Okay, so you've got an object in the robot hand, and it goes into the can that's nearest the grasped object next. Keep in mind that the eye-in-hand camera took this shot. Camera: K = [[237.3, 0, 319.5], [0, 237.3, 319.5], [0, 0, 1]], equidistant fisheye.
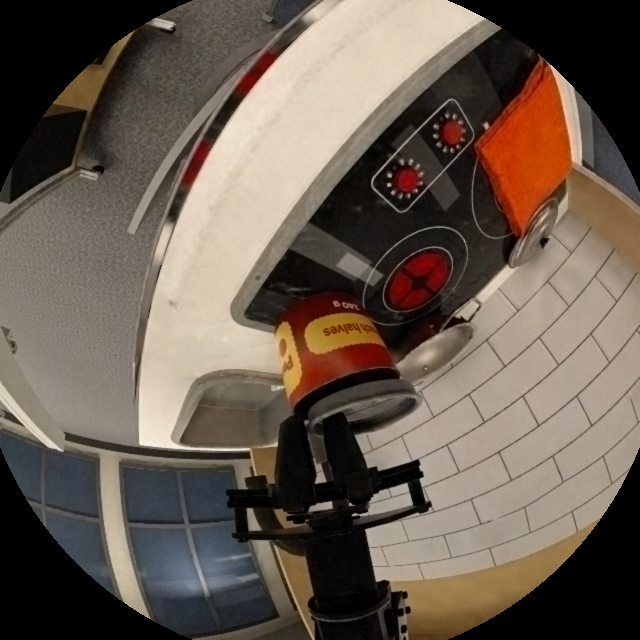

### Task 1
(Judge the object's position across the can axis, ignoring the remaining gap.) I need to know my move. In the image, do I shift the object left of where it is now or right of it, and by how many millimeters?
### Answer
Left of it, 6 mm
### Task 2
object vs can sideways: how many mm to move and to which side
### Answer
6 mm, left
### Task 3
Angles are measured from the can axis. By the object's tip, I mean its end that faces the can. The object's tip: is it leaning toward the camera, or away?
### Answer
away
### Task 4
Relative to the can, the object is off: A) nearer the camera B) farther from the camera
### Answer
B
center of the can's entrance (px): [347, 398]
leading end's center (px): [362, 404]
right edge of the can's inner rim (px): [398, 376]
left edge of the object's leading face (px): [310, 417]
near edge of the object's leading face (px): [355, 383]
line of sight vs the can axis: 72°
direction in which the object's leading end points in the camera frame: [-0.16, -0.74, 0.65]
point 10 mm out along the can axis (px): [353, 414]
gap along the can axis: 5 mm
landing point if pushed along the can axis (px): [358, 396]
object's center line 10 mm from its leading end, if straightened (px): [368, 419]
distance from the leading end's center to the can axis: 7 mm
